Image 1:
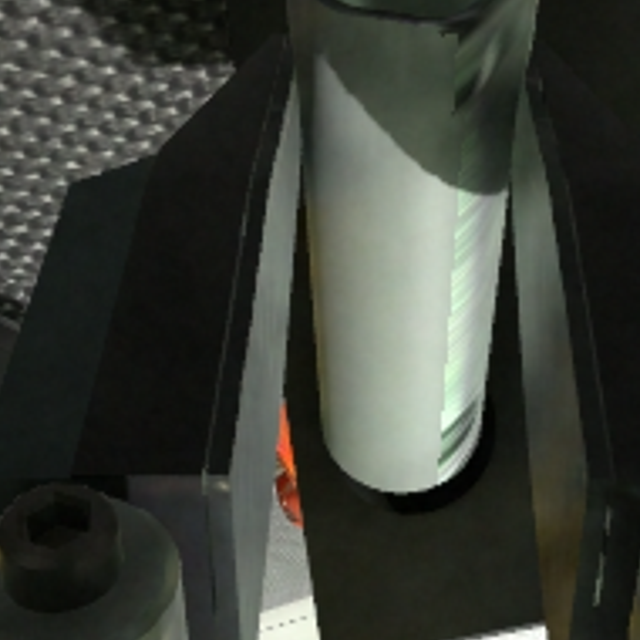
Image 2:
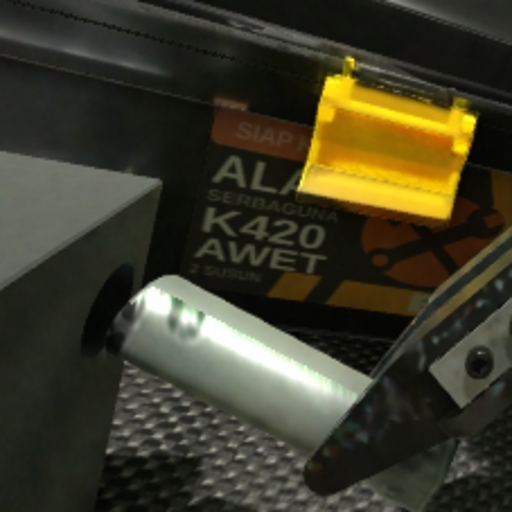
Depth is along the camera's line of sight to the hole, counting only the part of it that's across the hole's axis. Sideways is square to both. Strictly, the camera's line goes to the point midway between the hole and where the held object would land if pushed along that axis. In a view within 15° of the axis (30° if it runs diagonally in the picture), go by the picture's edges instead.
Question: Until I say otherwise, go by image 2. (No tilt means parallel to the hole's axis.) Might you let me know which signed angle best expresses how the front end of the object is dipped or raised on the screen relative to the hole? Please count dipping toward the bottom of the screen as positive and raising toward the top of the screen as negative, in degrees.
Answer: -20.7°
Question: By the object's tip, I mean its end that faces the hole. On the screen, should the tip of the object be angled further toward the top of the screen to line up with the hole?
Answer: No
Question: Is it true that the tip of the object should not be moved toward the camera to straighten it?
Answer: No
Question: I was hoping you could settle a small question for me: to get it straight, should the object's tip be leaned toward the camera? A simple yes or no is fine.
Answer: Yes
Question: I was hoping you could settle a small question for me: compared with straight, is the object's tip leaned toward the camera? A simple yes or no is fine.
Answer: No
